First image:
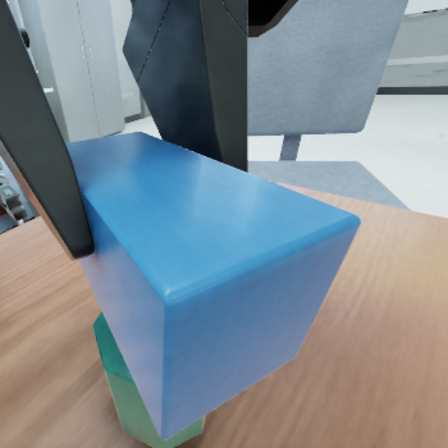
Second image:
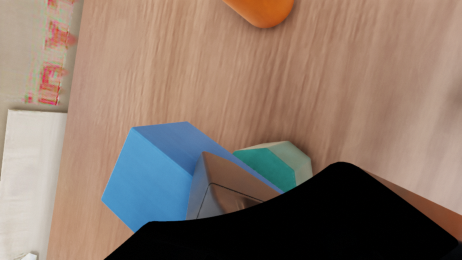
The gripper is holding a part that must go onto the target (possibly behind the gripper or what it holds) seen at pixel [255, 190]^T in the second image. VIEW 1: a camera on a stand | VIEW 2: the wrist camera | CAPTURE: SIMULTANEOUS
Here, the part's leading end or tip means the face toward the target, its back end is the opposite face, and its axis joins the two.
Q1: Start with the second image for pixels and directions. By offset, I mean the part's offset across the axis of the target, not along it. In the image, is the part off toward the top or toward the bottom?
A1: Top
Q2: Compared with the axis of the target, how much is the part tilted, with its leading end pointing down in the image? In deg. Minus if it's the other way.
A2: -3
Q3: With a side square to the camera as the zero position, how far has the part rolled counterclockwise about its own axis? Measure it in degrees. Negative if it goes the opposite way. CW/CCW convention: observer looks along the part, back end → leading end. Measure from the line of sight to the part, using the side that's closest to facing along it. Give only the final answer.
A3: 24
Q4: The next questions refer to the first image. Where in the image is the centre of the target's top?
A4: [152, 322]
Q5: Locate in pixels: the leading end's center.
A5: [148, 278]
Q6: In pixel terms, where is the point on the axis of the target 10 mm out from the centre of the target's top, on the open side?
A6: [149, 300]
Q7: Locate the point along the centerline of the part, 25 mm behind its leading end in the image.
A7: [146, 187]
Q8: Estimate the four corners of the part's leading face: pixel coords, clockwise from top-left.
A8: [66, 235], [143, 213], [297, 358], [162, 445]
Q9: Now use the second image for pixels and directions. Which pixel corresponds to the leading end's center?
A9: [231, 197]
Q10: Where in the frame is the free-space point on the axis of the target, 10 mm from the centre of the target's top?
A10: [246, 196]
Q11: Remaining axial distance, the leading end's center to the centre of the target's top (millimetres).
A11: 21.1 mm
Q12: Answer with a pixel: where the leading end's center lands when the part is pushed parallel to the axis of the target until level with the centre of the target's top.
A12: [251, 185]
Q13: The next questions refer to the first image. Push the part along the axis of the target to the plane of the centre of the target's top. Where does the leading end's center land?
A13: [154, 330]
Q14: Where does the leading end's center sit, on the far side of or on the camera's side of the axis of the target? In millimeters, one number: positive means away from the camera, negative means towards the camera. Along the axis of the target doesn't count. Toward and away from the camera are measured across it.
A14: -2.7
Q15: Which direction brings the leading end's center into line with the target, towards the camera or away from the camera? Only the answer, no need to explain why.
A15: Away
